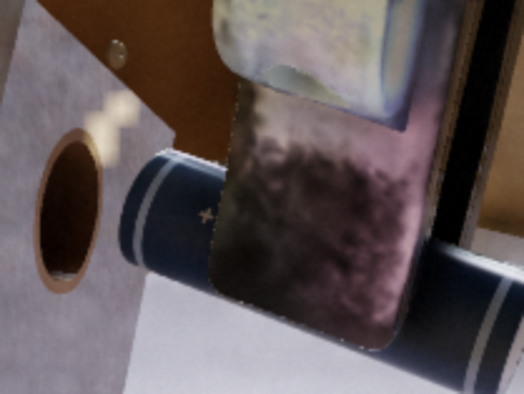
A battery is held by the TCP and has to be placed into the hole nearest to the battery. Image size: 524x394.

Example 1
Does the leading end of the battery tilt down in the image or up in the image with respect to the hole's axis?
up

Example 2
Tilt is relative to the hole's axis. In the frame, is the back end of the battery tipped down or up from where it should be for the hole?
down

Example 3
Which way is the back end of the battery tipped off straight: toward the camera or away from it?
The back end is tipped toward the camera.

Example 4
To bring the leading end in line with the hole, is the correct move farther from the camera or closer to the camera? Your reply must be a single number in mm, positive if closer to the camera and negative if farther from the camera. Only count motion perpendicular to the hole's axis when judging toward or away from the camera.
-1

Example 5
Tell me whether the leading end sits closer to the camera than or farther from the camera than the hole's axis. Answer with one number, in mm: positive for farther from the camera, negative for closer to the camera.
-1

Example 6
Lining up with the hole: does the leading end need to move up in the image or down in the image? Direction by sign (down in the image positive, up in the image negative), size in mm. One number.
2

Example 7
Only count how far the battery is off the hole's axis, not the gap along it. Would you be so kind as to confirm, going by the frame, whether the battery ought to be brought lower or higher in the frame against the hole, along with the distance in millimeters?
Lower, 2 mm

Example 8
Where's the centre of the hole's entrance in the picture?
(70, 213)

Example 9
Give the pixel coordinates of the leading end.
(143, 204)

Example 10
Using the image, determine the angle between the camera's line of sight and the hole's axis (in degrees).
67°

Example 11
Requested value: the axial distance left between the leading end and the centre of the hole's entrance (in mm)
9 mm

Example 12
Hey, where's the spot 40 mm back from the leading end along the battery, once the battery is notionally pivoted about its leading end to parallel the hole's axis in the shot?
(475, 250)

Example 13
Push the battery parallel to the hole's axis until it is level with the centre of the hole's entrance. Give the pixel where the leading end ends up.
(71, 194)
